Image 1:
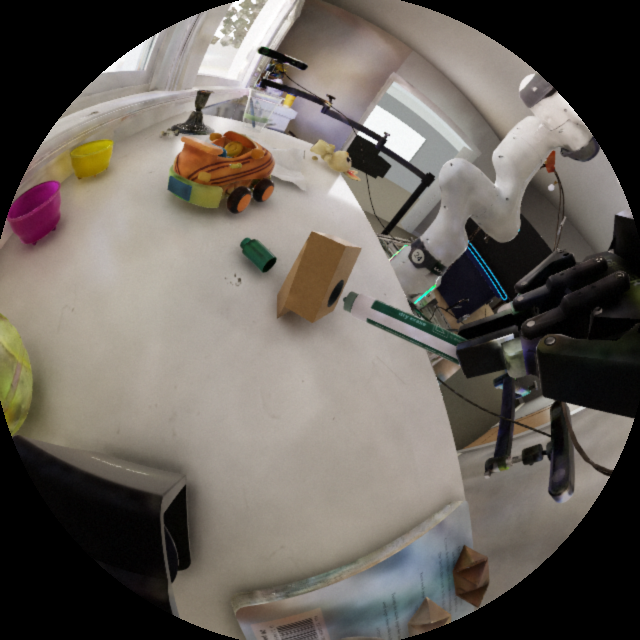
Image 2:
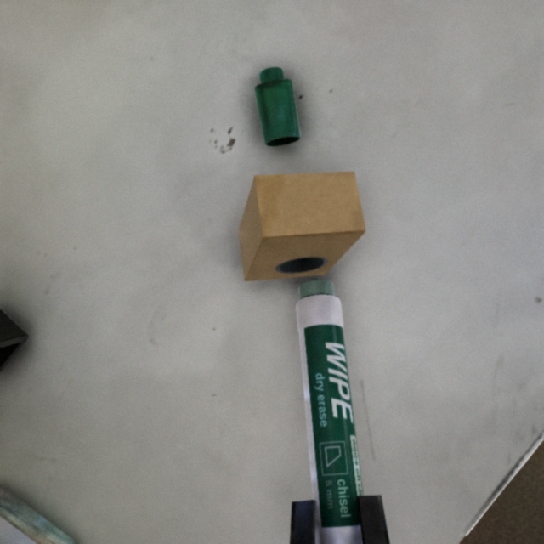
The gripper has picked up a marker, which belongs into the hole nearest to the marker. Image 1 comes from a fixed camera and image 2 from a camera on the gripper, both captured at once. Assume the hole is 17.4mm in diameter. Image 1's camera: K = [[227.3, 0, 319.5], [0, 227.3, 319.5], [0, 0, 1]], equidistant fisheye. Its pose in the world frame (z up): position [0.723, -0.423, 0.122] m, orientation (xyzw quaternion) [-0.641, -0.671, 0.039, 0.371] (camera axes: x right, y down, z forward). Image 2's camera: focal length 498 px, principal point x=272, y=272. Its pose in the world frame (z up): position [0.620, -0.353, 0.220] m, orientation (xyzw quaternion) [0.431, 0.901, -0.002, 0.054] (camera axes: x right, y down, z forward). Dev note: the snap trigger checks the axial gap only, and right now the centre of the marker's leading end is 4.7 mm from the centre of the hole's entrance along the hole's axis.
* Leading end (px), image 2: x=315, y=278
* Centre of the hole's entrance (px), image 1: x=335, y=293
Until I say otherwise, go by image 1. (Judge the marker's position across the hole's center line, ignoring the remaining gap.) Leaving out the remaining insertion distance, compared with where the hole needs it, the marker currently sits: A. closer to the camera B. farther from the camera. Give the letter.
B
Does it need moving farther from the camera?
No.
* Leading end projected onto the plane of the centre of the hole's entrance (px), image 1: x=337, y=295
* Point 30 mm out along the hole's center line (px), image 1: x=376, y=316
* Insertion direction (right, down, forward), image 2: [-0.13, -0.95, 0.27]
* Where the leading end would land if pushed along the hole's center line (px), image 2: x=313, y=266
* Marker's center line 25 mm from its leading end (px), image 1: x=377, y=313
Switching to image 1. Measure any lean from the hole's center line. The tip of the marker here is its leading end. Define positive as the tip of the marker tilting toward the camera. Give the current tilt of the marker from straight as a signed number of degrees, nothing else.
-8
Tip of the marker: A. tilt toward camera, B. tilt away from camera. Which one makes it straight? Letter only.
A
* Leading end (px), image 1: x=343, y=298
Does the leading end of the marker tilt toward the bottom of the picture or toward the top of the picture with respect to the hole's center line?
Down
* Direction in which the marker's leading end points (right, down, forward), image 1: [-0.83, -0.39, 0.40]
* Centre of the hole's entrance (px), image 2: x=301, y=265
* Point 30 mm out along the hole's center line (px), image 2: x=313, y=343
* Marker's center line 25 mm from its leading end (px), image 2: x=321, y=340
